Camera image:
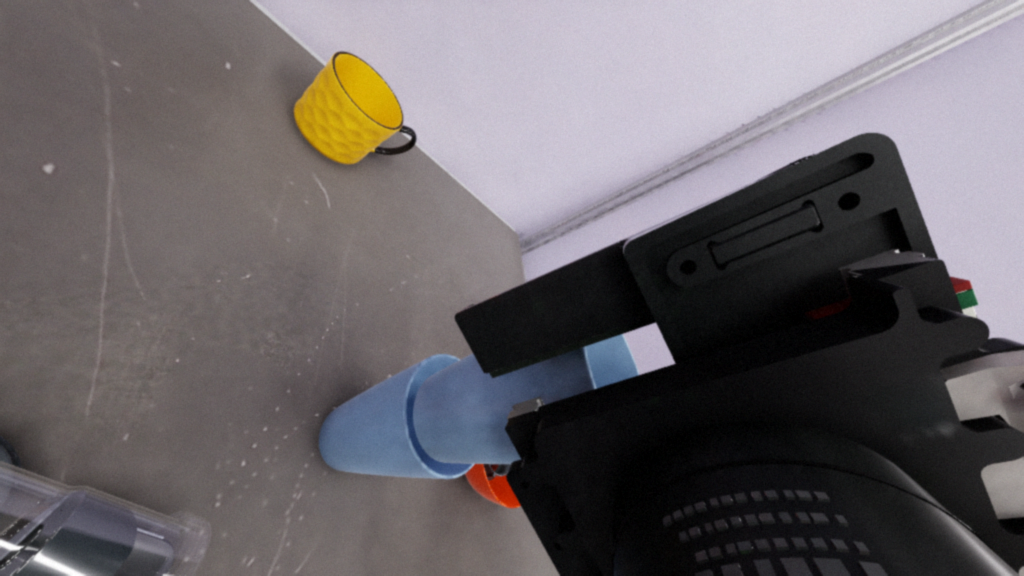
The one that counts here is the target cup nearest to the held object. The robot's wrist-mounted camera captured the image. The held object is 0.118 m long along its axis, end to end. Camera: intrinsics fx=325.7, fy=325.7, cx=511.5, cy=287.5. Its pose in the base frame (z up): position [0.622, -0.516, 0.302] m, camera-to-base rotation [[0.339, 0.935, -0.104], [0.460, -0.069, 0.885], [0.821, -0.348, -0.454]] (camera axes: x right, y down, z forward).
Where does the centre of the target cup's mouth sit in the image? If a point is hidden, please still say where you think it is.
(451,411)
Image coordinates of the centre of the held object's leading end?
(446,415)
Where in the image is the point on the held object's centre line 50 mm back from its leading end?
(507,399)
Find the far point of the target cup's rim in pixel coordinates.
(484,403)
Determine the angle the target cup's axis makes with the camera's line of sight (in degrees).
47°
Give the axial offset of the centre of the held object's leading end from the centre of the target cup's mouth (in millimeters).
15 mm
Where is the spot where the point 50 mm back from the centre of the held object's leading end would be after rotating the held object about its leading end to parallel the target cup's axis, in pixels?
(508,400)
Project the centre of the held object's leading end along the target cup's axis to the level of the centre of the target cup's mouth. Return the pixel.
(429,419)
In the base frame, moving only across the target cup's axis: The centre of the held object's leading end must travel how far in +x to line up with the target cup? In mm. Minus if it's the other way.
4
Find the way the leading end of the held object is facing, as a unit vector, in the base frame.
[0.02, 0.02, -1.00]
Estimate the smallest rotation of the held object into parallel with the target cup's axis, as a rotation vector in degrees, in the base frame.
[-1, 1, 0]
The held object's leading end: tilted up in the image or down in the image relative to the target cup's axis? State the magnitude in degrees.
down, 1°
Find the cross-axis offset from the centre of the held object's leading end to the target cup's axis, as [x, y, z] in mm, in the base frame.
[3.6, 21.8, 0.0]
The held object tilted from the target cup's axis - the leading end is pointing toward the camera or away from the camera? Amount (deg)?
away, 1°
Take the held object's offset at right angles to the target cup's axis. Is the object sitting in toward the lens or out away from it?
in
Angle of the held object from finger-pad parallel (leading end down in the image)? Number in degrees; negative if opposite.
0
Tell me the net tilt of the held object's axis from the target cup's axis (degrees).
1°
